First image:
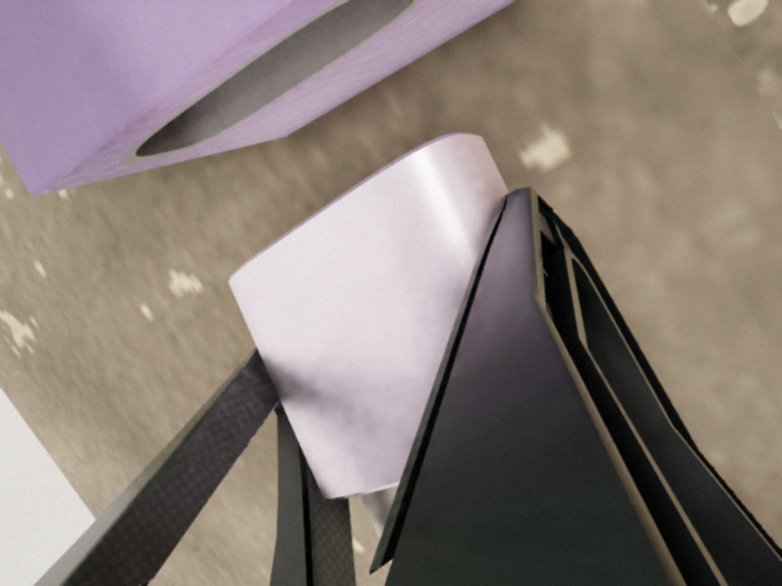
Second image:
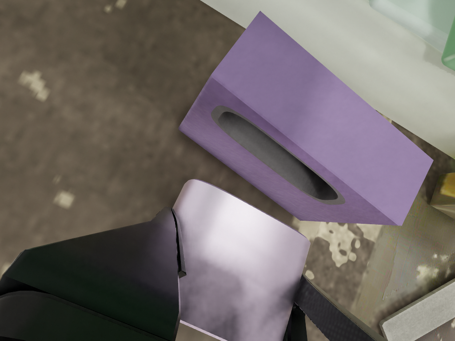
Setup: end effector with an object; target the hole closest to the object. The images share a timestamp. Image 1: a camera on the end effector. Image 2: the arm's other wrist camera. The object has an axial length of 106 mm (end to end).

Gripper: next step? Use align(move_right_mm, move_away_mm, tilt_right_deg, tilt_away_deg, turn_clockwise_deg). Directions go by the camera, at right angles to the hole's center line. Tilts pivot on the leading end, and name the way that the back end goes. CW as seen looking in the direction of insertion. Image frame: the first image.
align(-2.6, 0.2, 1, 14, 0)
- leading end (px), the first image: [340, 209]
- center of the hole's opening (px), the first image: [263, 84]
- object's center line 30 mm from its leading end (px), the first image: [414, 369]
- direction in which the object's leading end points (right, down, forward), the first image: [-0.42, -0.91, 0.07]
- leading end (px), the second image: [249, 211]
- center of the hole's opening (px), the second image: [277, 158]
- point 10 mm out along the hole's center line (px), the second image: [264, 179]
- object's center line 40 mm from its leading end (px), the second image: [208, 316]
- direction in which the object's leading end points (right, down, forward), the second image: [0.37, -0.83, 0.42]
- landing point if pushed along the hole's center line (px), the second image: [280, 162]
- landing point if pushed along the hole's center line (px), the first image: [278, 77]
